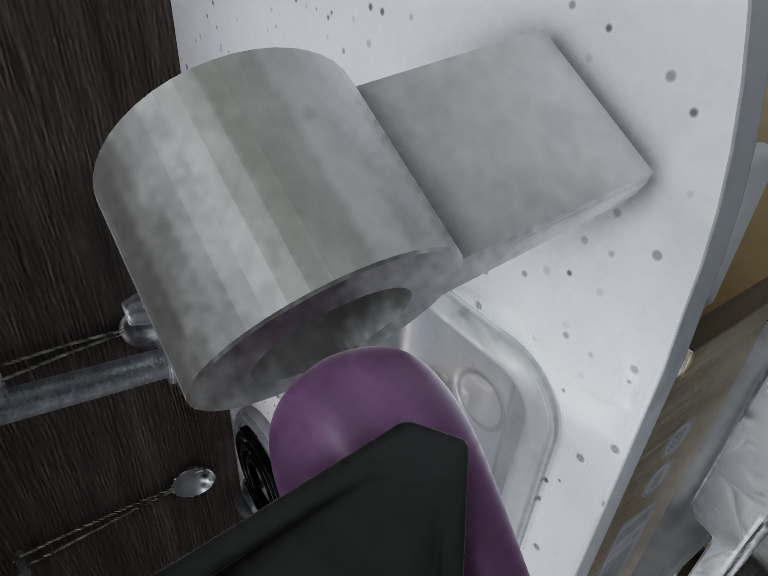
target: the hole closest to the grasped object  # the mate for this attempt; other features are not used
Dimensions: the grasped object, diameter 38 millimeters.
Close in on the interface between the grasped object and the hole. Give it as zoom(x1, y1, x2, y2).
zoom(70, 146, 500, 576)
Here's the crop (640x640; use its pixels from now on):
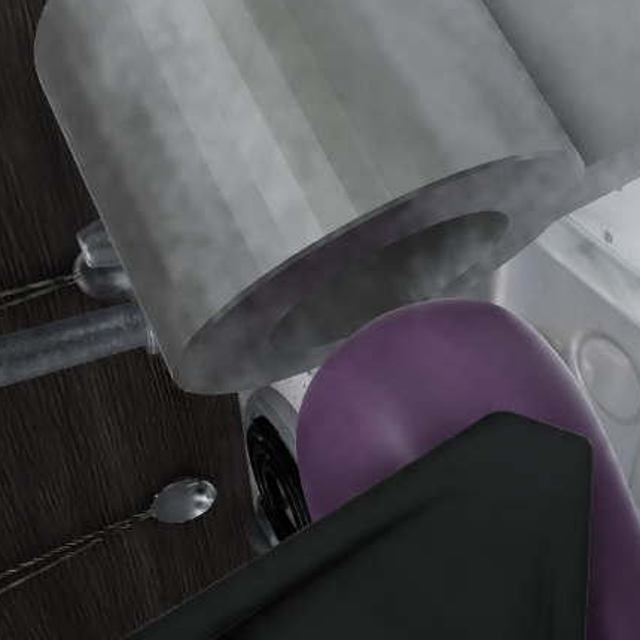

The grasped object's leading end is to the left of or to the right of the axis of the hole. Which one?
Left

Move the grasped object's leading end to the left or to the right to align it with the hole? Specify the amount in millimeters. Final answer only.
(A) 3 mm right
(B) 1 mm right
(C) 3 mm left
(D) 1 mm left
A

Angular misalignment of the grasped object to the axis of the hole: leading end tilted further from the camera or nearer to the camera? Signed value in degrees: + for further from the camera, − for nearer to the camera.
+1.2

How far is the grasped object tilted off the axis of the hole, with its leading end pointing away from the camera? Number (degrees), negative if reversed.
+1.2

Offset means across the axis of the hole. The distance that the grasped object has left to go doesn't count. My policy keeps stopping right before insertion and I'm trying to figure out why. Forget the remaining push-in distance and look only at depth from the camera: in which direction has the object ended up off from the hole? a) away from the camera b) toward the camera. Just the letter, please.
b

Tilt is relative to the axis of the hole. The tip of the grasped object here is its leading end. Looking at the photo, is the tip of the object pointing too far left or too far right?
It's pointing too far right.

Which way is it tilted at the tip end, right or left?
right

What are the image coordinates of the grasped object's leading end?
[383, 314]

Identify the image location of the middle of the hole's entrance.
[393, 284]

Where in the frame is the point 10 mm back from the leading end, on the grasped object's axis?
[414, 380]

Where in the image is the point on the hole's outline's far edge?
[405, 309]

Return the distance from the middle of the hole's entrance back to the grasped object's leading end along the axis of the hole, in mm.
5 mm

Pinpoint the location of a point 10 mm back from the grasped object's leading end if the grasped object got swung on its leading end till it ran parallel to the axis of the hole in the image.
[417, 379]

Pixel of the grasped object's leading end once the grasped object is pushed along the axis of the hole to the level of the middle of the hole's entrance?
[364, 280]
